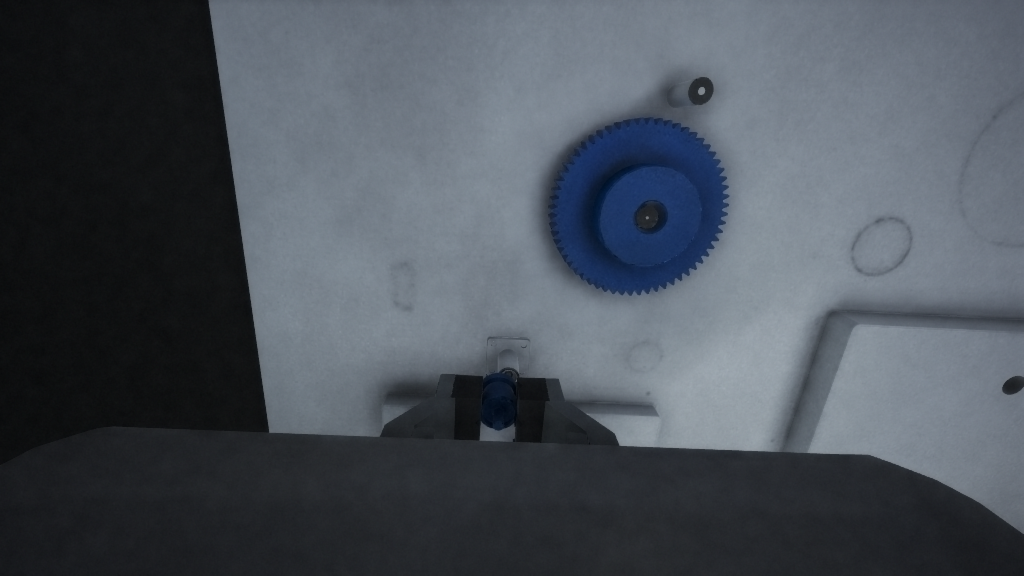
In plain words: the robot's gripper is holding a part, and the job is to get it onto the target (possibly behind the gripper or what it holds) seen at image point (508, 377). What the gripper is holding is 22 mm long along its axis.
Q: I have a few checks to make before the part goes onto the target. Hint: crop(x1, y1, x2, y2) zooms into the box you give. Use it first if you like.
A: crop(450, 330, 560, 440)
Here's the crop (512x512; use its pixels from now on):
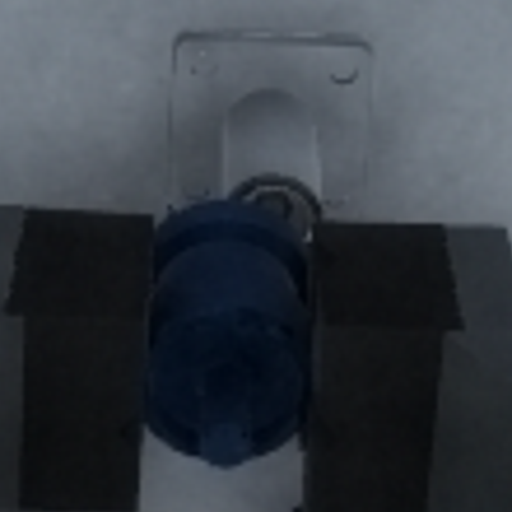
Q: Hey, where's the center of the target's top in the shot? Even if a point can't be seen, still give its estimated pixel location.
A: (272, 222)
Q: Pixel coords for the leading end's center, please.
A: (224, 276)
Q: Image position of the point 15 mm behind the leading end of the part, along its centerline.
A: (223, 387)
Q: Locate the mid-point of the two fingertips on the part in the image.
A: (228, 288)
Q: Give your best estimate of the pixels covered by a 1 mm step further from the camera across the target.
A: 10.8
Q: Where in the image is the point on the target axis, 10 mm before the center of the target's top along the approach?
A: (275, 291)
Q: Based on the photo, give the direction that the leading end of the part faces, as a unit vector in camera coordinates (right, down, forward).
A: [-0.03, -0.31, 0.95]
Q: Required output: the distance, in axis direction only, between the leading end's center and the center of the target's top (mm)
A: 4.8
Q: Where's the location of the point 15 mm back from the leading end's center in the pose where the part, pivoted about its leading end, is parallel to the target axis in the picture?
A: (224, 390)
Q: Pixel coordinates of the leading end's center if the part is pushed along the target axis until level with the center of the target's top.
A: (224, 243)
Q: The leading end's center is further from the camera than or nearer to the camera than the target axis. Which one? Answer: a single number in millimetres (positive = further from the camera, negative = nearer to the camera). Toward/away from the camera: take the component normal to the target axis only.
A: 1.8
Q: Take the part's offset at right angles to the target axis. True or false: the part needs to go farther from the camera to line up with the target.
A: False
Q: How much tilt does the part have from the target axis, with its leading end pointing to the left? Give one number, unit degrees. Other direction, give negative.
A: 0
